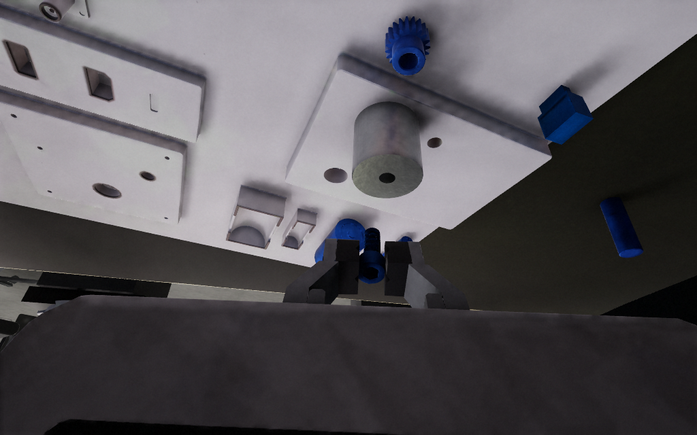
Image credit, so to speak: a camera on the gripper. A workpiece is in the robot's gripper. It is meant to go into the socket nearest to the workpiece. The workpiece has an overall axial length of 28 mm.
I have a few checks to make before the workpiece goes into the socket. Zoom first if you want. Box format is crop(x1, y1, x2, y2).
crop(270, 120, 460, 310)
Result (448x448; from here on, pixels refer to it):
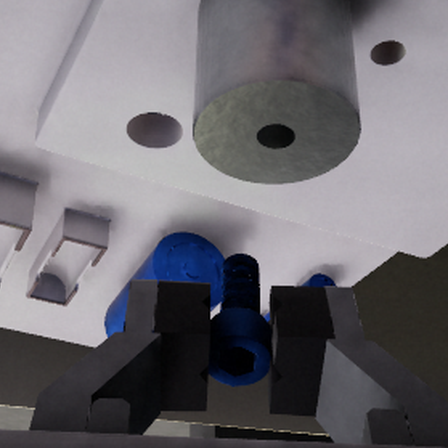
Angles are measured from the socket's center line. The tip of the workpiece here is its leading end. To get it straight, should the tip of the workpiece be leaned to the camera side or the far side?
Lean it 23° to the camera side.
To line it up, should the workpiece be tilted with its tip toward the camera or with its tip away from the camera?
Tilt it 23° with its tip toward the camera.
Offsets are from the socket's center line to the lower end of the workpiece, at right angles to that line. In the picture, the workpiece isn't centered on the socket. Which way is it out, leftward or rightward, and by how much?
Leftward, 8.0 mm
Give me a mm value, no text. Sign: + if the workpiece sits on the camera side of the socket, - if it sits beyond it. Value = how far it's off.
2.6
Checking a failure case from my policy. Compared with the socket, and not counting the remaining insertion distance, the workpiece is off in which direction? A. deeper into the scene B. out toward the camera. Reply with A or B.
B
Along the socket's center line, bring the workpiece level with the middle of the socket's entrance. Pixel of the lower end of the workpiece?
(241, 130)
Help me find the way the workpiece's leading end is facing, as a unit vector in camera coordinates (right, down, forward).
[0.07, -0.57, 0.82]
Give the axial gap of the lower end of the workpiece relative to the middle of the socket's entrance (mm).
36.1 mm
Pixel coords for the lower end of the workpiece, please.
(240, 267)
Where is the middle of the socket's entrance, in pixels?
(276, 136)
